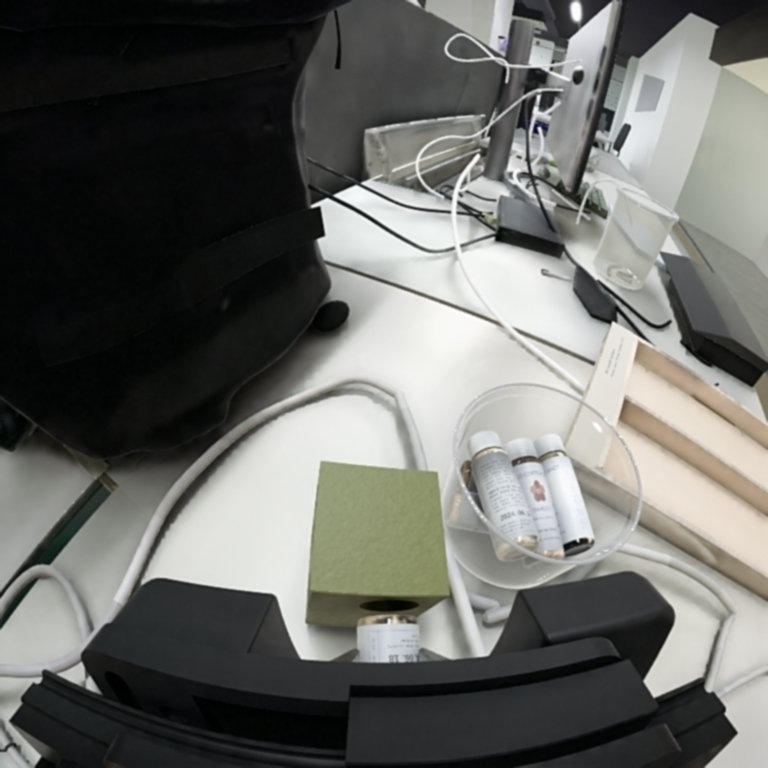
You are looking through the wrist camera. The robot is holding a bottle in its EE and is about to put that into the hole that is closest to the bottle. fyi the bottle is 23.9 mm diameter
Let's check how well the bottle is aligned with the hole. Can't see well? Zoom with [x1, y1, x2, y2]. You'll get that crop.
[320, 580, 450, 710]
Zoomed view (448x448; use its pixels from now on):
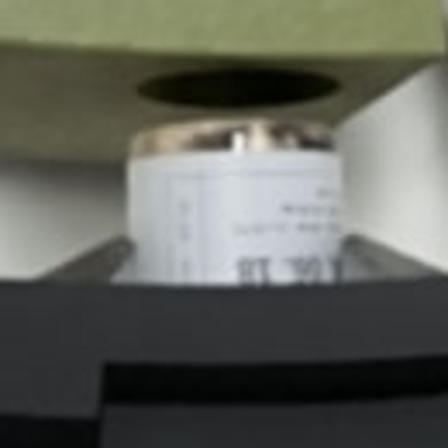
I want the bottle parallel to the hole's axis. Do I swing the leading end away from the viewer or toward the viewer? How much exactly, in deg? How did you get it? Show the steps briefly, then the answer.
If it were straight, the bottle would be seen about 80° from end-on
It's seen about 82° from end-on
Its tail end leans 82 - 80 = 2° away from the viewer, so its leading end points toward the viewer
Answer: 2° away
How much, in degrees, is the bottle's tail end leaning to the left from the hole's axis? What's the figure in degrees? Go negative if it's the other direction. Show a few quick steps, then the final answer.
Leading end at (233, 131)
10 mm back along its center line: (236, 214)
If it were straight, that would be at (234, 213)
The difference has a component of 1.4 px to the right
At about 8.97 px/mm, that's 1.4 / 8.97 = 0.2 mm
Its tail end leans asin(0.2 / 10) = 1° that way, so its leading end points to the left
Answer: -1
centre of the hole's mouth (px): (238, 90)
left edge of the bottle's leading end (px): (130, 133)
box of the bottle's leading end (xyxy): [130, 116, 334, 144]
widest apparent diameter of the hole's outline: 209 px
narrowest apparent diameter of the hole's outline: 40 px
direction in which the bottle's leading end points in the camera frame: [-0.03, -0.74, 0.67]
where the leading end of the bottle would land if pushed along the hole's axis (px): (232, 84)
